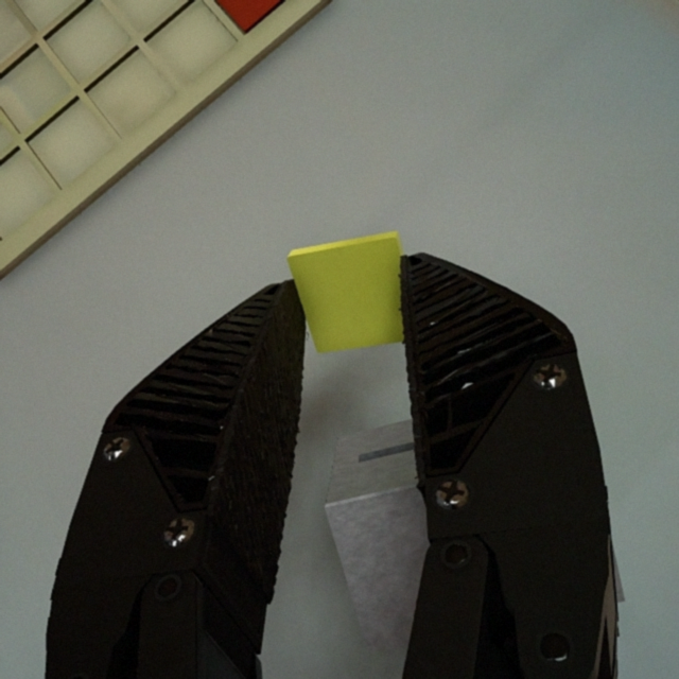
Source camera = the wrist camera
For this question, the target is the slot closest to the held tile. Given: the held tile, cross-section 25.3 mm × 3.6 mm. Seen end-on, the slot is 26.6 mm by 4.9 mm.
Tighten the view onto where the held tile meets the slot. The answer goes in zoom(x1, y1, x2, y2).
zoom(260, 210, 570, 520)
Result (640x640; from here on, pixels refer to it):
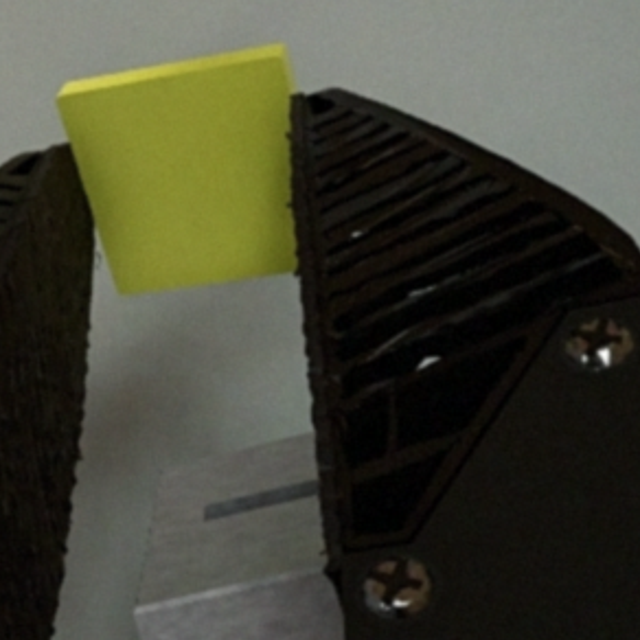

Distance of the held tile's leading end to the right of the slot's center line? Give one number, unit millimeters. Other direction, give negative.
-3.4

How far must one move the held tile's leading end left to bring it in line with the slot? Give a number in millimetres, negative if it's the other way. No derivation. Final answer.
-3.4

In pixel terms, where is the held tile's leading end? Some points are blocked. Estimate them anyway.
x=226, y=273

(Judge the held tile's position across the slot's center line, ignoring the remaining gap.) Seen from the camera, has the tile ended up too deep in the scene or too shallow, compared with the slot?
Too deep

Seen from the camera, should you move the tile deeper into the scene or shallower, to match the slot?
Shallower

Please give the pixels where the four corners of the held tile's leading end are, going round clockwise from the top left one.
x=125, y=280, x=336, y=250, x=333, y=266, x=118, y=296

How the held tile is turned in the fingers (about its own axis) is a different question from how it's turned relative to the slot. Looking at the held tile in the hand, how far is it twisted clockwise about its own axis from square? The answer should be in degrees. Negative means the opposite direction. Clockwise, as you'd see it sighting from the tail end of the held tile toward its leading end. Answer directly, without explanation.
5

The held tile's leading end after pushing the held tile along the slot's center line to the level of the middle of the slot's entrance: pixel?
x=285, y=487

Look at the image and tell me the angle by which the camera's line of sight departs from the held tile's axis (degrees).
63

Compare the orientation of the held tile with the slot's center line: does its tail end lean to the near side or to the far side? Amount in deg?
15° to the near side

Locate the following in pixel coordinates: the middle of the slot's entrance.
x=315, y=487

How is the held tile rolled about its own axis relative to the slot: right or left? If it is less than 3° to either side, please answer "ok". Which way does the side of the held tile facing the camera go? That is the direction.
left

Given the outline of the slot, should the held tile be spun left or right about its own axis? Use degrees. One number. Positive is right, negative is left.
12

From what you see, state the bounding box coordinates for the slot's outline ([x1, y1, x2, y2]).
[203, 452, 431, 521]

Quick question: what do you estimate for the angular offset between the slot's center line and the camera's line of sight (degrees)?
69

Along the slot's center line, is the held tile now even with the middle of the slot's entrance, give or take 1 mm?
no

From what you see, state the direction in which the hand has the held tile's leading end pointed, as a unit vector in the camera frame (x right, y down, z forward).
[0.26, 0.86, 0.44]
